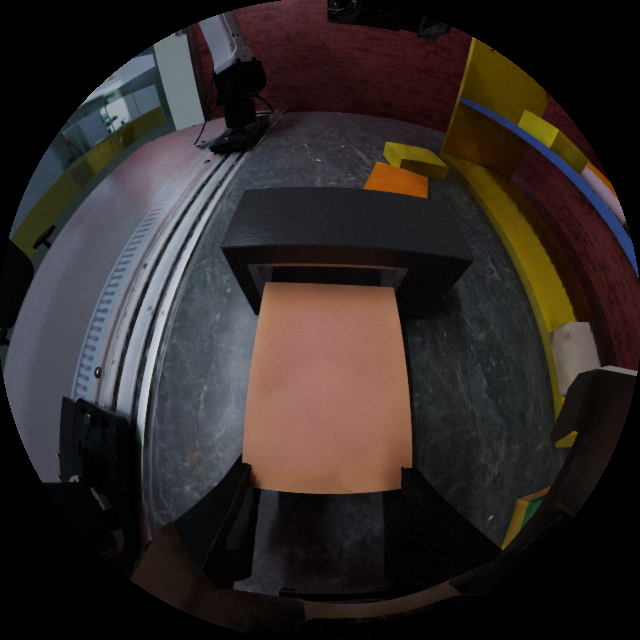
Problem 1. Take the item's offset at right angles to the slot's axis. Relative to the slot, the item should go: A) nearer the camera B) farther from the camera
A
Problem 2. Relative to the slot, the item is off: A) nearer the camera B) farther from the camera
B
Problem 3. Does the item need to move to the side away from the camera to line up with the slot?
No
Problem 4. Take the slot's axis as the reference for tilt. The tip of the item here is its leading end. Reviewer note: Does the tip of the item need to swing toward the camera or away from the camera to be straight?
The tip needs to swing 4° toward the camera.
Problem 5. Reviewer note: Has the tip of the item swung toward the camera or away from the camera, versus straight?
The tip has swung 4° away from the camera.
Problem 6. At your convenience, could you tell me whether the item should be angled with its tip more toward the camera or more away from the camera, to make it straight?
Toward
